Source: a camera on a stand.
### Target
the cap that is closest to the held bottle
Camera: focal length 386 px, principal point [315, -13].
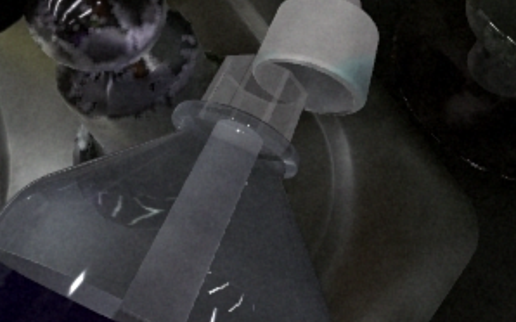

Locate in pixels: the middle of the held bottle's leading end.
[264, 82]
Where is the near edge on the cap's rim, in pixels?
[316, 68]
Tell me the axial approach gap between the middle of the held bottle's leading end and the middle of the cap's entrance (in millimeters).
2.1
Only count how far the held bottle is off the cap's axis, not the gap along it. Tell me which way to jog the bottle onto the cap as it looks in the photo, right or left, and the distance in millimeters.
Right, 8.3 millimeters
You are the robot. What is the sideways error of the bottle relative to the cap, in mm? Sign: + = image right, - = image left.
-8.3 mm
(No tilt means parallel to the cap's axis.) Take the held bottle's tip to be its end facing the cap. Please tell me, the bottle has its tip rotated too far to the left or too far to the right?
Too far to the right.
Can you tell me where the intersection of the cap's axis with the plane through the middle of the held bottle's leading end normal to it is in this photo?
[303, 97]
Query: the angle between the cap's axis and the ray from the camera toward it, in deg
67.3
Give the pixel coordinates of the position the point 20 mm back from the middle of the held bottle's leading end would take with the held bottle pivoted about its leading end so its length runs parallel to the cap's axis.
[220, 189]
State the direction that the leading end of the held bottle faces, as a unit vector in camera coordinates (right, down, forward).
[0.31, -0.68, 0.67]
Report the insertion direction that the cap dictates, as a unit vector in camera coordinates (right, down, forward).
[0.29, -0.75, 0.60]
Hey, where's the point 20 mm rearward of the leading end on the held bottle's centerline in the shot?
[215, 184]
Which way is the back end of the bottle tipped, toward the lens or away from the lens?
Toward the lens
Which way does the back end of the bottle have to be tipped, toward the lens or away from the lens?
Away from the lens
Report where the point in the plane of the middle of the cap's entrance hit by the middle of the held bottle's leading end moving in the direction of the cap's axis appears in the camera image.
[268, 73]
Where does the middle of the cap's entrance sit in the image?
[306, 88]
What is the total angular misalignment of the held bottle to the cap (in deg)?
5.7
